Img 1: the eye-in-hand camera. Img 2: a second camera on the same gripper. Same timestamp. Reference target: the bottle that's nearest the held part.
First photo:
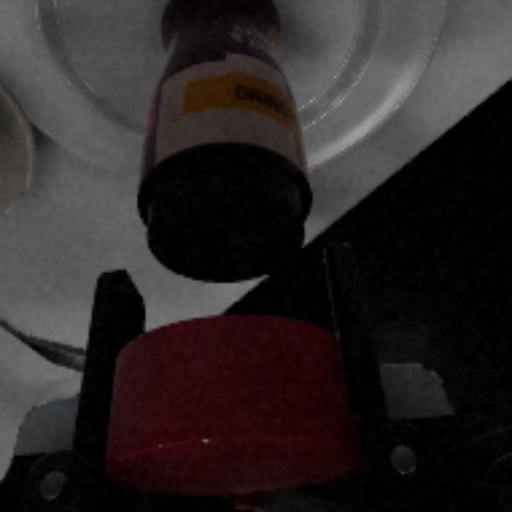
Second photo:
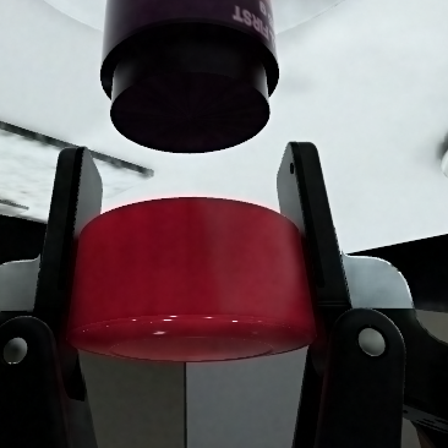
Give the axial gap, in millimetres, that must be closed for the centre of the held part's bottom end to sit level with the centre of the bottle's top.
33.0 mm
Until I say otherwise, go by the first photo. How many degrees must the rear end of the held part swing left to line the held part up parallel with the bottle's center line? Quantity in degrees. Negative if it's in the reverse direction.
0.4
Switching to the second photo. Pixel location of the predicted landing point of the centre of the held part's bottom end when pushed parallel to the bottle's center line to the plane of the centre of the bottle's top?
(187, 119)
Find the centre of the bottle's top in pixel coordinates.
(189, 119)
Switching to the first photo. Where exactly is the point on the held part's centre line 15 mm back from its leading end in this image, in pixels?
(233, 437)
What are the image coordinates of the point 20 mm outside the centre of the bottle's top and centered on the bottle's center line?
(227, 308)
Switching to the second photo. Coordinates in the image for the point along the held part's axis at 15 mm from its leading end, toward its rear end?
(190, 312)
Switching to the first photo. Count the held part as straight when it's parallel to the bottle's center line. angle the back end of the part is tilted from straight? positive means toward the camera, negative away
-5.2°
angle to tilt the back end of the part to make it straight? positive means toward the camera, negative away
+5.2°
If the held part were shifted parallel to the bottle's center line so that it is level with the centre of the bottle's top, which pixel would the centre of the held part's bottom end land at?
(228, 239)
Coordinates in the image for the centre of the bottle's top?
(226, 239)
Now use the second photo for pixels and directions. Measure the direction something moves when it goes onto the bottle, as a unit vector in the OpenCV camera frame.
[0.00, -0.87, 0.49]
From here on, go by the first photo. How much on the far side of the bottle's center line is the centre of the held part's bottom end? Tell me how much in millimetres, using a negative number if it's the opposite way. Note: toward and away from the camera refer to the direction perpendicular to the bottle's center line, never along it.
-0.4
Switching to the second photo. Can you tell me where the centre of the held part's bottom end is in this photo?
(189, 243)
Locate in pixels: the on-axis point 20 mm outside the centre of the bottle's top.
(190, 189)
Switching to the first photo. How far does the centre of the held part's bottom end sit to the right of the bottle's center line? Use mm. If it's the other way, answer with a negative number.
0.5
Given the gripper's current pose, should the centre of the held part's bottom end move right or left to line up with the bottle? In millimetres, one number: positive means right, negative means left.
-0.5
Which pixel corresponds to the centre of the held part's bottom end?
(231, 361)
